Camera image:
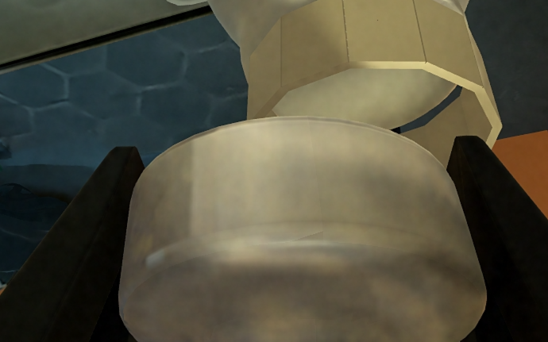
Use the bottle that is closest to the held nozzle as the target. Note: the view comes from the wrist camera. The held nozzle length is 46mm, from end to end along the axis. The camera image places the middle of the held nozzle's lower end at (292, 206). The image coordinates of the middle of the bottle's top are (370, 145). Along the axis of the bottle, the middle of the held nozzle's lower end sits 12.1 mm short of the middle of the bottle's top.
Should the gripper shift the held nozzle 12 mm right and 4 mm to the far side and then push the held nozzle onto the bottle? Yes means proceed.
Yes. It's already straight, so go ahead.
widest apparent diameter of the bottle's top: 255 px
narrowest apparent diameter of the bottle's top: 146 px
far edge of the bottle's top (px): (369, 208)
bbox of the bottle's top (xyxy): [246, 60, 499, 207]
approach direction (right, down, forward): [0.00, -0.76, 0.65]
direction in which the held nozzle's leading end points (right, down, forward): [0.02, -0.75, 0.66]
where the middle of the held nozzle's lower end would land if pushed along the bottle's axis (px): (291, 136)
